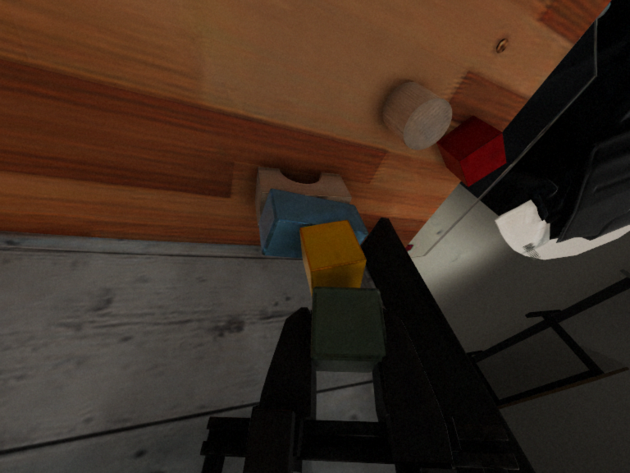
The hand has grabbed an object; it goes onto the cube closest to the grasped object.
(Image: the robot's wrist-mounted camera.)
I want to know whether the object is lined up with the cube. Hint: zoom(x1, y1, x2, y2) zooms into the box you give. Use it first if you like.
zoom(250, 210, 430, 390)
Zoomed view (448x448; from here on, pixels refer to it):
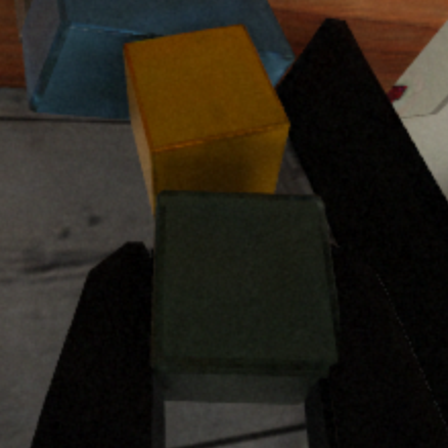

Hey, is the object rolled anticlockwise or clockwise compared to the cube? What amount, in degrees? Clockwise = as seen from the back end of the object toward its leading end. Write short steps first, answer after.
Across its leading end, its midline runs from [154, 220] to [305, 226]
Matched to the cube, that would run from [154, 221] to [305, 224]
So it's rolled about 3° clockwise
Answer: 3° clockwise

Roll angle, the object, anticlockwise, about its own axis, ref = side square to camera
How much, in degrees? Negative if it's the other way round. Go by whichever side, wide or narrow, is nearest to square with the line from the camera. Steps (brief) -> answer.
Across its leading end, its midline runs from [154, 220] to [305, 226]
Square to the camera, that would run from [155, 224] to [306, 221]
So it's rolled about 8° clockwise
Answer: -8

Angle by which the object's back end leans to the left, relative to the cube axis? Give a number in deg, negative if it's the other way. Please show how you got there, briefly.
Leading end at [230, 223]
20 mm back along its center line: [234, 334]
If it were straight, that would be at [265, 327]
The difference has a component of 30.9 px to the left
At about 5.84 px/mm, that's 30.9 / 5.84 = 5.3 mm
Its back end leans asin(5.3 / 20) = 15° that way, so its leading end points to the right
Answer: 15

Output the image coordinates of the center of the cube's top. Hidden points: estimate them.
[219, 177]

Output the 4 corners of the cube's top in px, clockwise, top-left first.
[149, 152], [293, 123], [276, 198], [154, 225]

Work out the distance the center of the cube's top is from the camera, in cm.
12.8 cm

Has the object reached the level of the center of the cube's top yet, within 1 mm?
no

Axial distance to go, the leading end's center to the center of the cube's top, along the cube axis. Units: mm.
11.1 mm

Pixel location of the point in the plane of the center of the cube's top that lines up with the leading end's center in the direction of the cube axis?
[213, 174]

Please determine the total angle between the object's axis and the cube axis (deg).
16
